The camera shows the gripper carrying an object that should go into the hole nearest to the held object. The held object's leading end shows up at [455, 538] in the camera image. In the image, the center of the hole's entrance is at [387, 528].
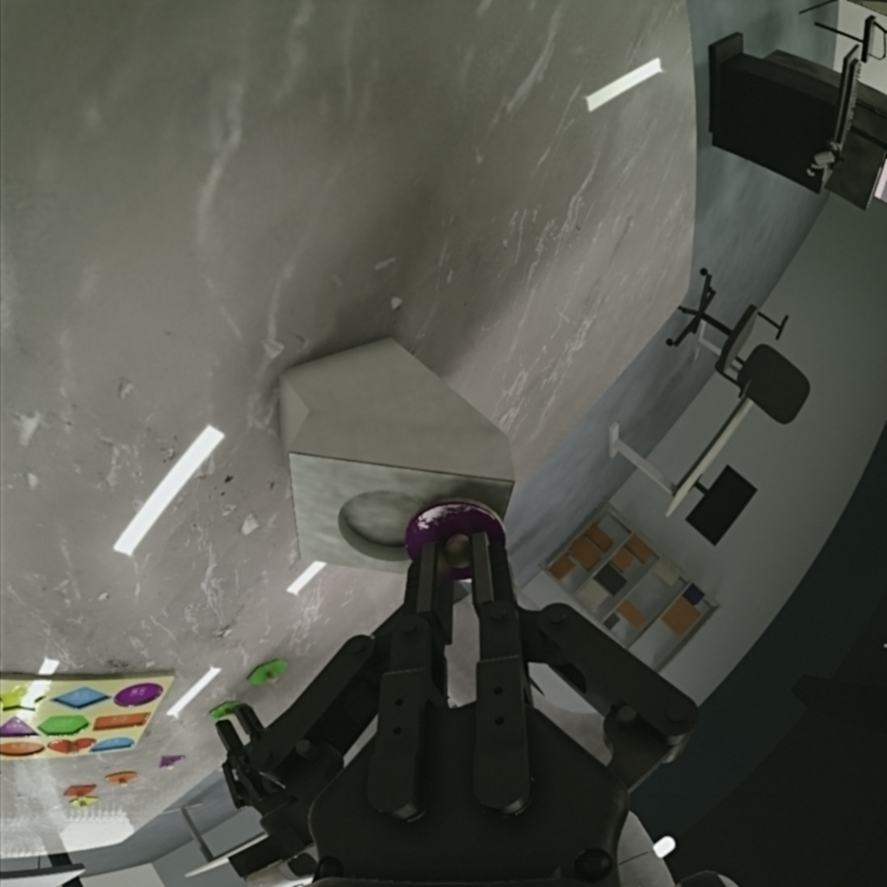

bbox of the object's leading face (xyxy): [405, 497, 505, 575]
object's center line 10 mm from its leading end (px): [454, 553]
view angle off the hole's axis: 46 degrees
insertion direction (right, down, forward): [0.03, -0.56, 0.83]
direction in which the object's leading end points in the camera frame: [0.05, -0.42, 0.91]
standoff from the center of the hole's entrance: 4 mm
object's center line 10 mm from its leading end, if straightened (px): [455, 556]
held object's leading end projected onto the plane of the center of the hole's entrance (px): [455, 532]
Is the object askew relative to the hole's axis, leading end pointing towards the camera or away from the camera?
away
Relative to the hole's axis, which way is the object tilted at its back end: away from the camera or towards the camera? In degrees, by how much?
9 degrees towards
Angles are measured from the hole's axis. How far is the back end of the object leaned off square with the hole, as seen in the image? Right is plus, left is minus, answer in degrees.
-2°
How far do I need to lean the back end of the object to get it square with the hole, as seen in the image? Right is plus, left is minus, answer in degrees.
2°
